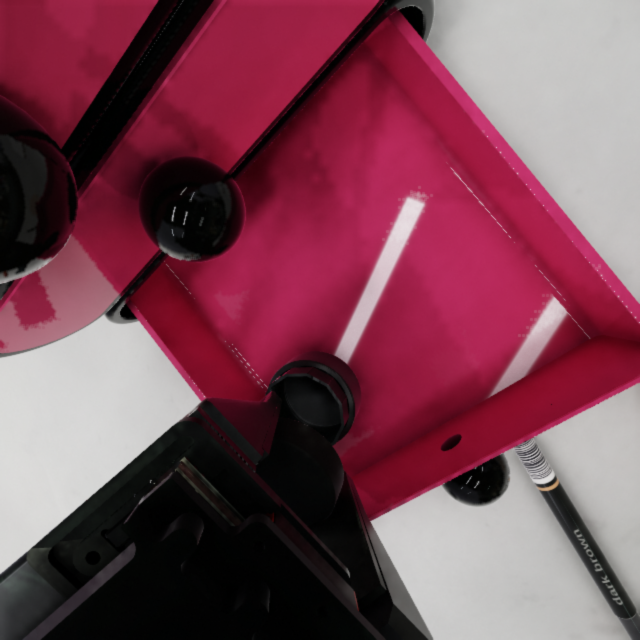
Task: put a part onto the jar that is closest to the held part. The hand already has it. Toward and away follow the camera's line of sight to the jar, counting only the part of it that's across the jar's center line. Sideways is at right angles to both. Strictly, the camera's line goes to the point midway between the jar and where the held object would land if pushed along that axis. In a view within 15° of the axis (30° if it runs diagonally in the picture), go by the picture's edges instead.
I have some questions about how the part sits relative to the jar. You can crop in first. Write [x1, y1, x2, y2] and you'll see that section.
[160, 270, 430, 540]
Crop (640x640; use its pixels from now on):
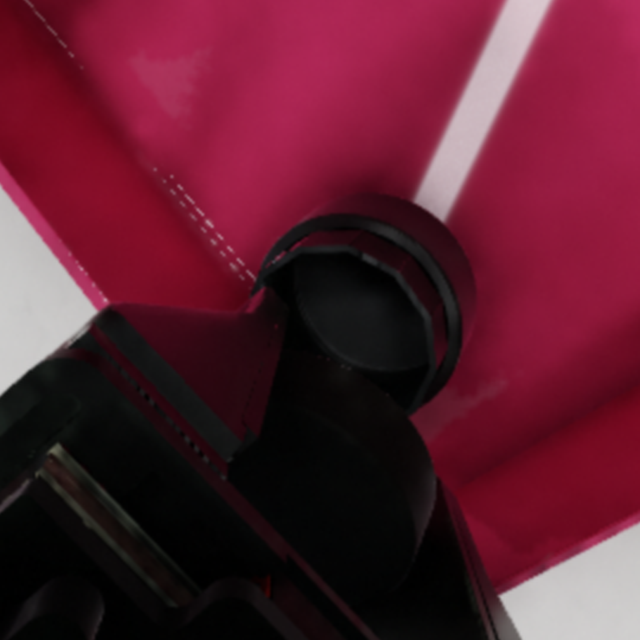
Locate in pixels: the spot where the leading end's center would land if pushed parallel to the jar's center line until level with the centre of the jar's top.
(345, 404)
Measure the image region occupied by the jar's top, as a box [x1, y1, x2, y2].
[242, 244, 436, 435]
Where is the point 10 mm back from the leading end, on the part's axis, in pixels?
(290, 494)
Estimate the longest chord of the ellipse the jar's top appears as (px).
207 px
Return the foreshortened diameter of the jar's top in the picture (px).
176 px
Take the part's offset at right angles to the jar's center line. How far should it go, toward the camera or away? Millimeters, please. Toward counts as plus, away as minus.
+10.3 mm
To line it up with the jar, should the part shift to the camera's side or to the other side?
the camera's side
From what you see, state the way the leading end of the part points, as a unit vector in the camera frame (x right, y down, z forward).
[0.33, -0.40, 0.85]
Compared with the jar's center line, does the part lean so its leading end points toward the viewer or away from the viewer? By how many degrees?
Toward, 11.9 degrees
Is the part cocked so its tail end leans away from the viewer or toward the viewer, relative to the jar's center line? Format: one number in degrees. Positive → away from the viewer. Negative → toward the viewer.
11.9
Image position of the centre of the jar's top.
(336, 341)
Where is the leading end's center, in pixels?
(312, 453)
